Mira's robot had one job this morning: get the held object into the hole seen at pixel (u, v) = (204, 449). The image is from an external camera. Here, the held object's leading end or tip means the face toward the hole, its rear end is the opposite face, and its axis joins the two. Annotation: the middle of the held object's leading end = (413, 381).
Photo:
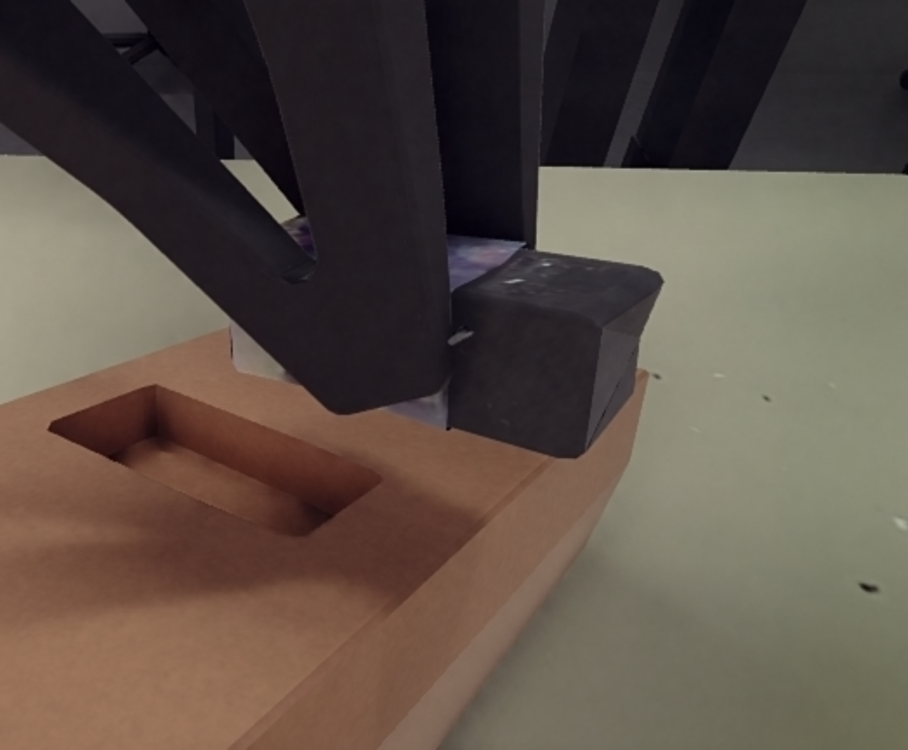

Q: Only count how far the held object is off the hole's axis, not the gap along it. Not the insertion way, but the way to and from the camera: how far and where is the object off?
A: 10 mm too close to the camera
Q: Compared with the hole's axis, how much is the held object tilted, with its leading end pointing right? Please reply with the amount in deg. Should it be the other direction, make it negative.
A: 4
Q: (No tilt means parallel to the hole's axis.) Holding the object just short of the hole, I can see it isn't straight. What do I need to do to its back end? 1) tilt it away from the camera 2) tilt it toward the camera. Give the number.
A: 1
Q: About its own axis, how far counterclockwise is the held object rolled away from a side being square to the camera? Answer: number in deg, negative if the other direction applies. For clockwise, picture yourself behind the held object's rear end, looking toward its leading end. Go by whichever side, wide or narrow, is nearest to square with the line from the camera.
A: -30
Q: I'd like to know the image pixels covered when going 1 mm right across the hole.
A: 7.6
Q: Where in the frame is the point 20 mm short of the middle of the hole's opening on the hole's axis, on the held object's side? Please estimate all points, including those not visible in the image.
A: (202, 302)
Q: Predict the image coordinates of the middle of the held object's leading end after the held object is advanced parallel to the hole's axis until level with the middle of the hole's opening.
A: (402, 497)
